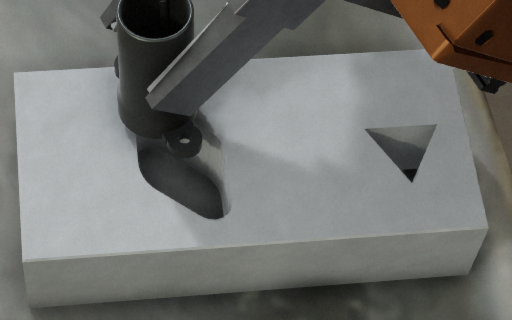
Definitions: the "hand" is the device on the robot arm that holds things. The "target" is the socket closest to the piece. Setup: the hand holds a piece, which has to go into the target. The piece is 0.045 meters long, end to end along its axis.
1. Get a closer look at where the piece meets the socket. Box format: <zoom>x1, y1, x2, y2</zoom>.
<zoom>20, 10, 320, 310</zoom>
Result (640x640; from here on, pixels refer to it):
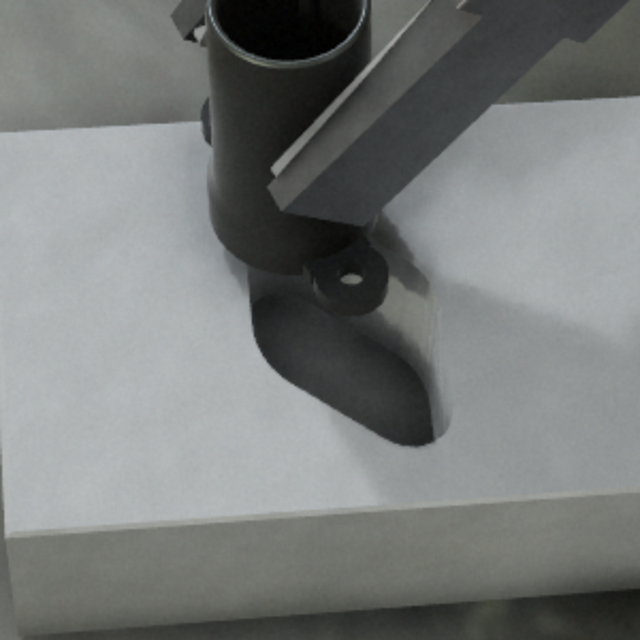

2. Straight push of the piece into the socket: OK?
No. Swing the piece's top 2° to the right and 3° toward the viewer, pivoting on its leading end. Shift the piece 8.2 mm to the right and 15.8 mm toward the viewer. Then push it straight in.
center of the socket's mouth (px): (346, 318)
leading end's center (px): (293, 204)
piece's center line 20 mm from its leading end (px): (291, 118)
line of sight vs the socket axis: 30°
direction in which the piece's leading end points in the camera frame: [-0.04, 0.55, 0.83]
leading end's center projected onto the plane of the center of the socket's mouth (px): (293, 219)
